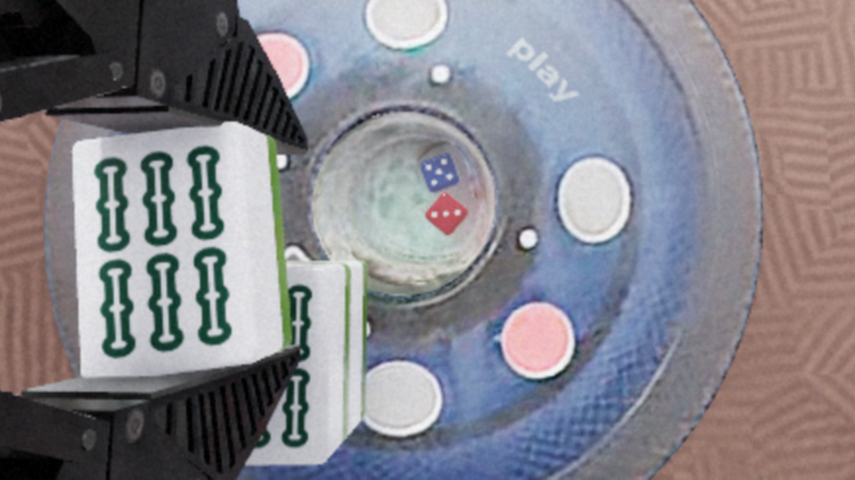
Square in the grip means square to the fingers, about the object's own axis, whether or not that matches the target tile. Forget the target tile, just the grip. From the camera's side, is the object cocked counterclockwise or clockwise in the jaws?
counterclockwise
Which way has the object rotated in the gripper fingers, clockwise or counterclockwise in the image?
Counterclockwise
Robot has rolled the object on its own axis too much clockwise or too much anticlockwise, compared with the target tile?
anticlockwise
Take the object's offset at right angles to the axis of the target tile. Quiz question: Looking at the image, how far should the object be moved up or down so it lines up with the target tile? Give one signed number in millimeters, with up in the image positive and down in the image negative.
-30.3 mm
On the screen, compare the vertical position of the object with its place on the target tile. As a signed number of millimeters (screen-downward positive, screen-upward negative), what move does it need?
+30.3 mm
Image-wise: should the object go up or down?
Down
